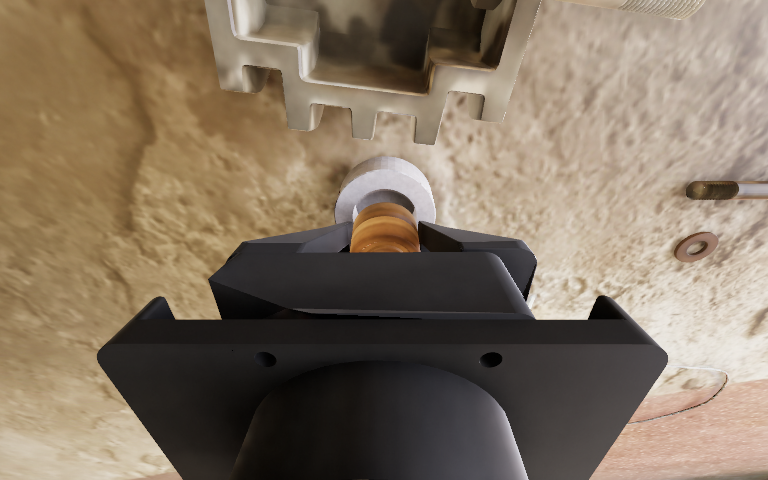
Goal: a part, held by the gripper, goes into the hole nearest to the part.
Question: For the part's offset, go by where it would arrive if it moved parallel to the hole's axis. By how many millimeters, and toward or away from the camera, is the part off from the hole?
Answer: 2.0 mm away from the camera.
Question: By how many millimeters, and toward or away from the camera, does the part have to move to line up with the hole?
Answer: 2.0 mm toward the camera.
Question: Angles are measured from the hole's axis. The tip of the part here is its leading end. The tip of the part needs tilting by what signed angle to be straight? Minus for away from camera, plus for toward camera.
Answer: -7°
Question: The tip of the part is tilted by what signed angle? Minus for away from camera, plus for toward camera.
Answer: +7°
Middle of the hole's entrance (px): (384, 218)
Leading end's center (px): (385, 227)
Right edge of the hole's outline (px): (416, 219)
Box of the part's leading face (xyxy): [353, 201, 416, 250]
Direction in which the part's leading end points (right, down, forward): [0.00, -0.66, 0.76]
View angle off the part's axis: 38°
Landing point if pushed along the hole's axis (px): (385, 221)
